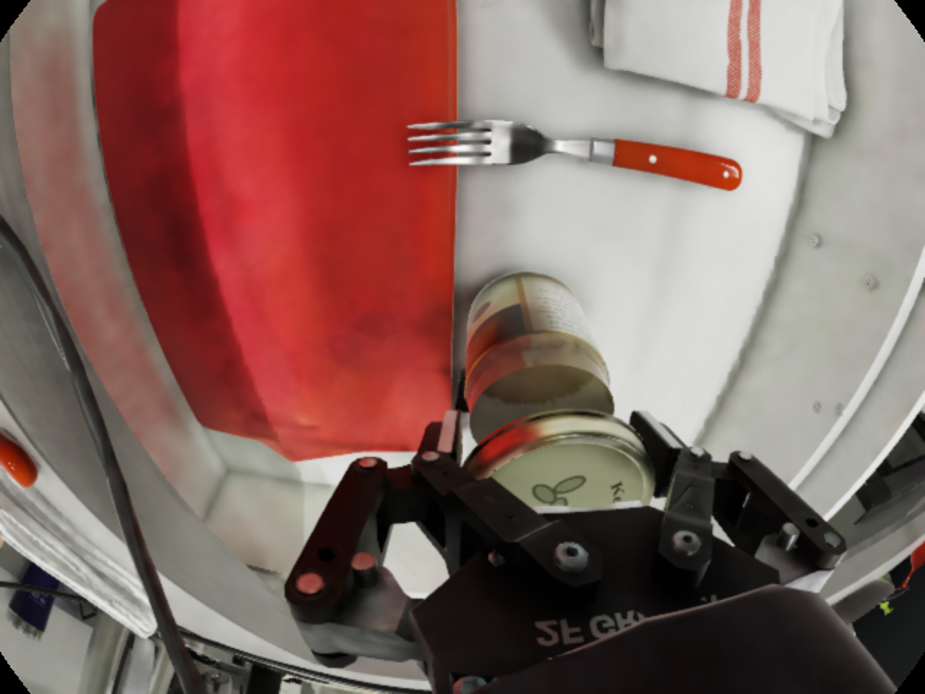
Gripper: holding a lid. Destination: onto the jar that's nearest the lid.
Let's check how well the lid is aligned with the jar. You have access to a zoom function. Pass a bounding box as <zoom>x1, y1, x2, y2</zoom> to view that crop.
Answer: <zoom>350, 320, 720, 690</zoom>
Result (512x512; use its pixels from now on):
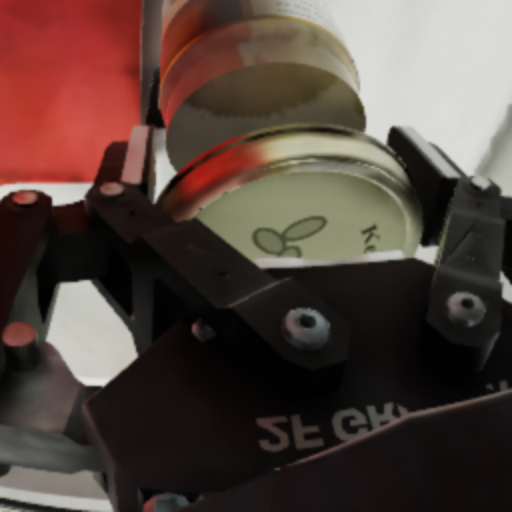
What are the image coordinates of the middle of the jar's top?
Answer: (267, 142)
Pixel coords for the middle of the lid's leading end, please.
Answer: (284, 234)
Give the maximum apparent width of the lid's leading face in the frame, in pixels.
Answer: 271
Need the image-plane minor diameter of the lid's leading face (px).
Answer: 182
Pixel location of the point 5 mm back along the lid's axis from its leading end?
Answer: (287, 247)
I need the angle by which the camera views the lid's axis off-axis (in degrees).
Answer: 48
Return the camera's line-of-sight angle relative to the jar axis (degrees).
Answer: 48
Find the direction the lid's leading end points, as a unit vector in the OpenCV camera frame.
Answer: [0.03, -0.43, 0.90]
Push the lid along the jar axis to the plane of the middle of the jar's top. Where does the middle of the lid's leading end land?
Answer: (268, 133)
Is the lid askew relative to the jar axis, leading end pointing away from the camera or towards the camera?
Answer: away
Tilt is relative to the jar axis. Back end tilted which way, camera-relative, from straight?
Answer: Toward the camera.
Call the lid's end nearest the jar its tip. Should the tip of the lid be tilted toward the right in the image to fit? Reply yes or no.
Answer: yes
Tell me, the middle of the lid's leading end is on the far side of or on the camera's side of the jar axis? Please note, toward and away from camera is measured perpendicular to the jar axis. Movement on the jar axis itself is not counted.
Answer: camera's side
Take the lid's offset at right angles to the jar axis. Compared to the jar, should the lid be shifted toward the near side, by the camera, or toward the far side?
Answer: Toward the far side, 4.2 mm.
